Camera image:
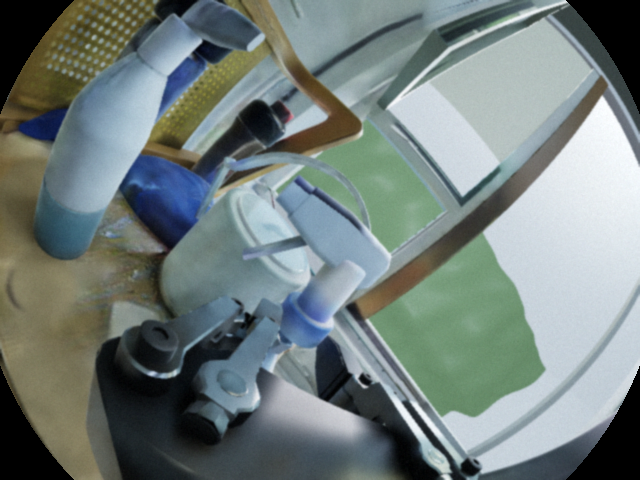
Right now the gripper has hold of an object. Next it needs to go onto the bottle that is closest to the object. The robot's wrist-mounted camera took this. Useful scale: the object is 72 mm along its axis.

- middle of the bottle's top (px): (282,328)
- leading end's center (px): (297,327)
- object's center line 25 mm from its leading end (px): (322,298)
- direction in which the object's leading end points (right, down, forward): [-0.59, 0.79, 0.16]
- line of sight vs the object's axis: 61 deg
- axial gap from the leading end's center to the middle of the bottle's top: 12.1 mm
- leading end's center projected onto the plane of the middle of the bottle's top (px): (282,336)
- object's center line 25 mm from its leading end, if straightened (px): (330,306)

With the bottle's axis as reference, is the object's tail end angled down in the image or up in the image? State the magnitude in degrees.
16 deg up

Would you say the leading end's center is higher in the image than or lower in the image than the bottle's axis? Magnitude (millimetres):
4.6 mm lower

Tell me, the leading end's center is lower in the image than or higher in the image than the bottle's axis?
lower

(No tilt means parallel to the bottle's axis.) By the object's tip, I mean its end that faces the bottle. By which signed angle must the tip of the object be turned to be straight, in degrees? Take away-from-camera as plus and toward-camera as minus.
-2°

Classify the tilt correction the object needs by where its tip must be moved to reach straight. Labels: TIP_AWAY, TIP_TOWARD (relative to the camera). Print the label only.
TIP_TOWARD

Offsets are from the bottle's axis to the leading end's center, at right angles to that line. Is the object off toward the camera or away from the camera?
toward the camera

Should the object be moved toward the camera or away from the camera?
away from the camera
